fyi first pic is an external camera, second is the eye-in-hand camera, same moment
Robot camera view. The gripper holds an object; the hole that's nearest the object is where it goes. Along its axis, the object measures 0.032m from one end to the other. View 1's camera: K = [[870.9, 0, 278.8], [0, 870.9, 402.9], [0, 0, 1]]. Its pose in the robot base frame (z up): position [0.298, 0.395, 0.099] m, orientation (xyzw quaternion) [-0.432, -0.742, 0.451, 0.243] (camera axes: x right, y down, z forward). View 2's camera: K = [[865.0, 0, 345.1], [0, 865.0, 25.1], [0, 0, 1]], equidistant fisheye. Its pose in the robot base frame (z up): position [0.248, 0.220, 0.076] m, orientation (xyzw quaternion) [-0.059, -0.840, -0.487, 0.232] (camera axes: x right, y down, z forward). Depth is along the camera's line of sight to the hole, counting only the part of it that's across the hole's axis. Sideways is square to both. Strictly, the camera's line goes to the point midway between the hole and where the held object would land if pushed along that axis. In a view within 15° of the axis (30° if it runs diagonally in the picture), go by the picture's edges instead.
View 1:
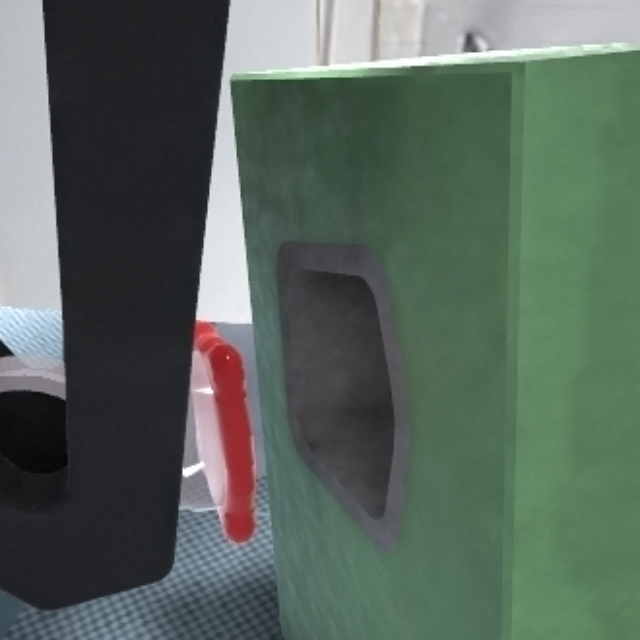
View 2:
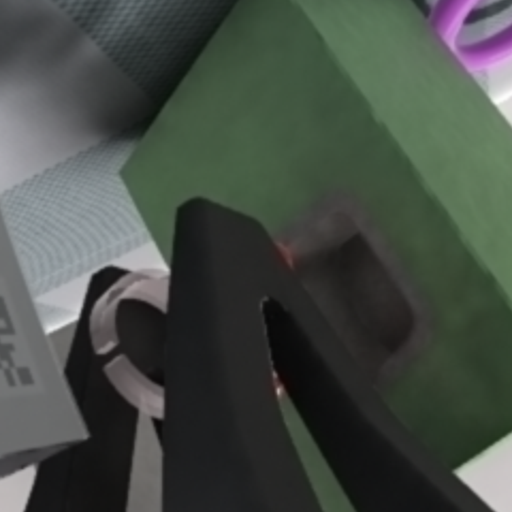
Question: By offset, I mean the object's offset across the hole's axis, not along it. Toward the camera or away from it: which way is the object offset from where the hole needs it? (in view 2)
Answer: Away
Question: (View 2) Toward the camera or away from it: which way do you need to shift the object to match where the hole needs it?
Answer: Toward
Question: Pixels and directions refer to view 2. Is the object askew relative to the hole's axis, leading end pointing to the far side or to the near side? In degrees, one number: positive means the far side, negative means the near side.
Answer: 7.4
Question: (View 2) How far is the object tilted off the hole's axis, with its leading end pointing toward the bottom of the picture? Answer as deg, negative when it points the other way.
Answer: 1.7
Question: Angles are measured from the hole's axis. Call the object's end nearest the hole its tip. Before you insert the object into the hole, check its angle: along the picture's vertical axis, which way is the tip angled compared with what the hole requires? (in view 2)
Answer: Down
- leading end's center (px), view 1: [237, 423]
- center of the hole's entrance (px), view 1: [337, 384]
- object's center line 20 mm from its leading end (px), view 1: [45, 454]
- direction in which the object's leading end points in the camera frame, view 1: [0.96, -0.15, 0.22]
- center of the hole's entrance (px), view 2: [333, 306]
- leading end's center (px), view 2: [268, 320]
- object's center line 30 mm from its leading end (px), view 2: [119, 352]
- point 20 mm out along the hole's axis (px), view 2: [241, 332]
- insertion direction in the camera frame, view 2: [0.64, 0.05, 0.77]
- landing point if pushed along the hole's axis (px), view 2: [324, 304]
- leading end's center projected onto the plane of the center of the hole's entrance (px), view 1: [343, 398]
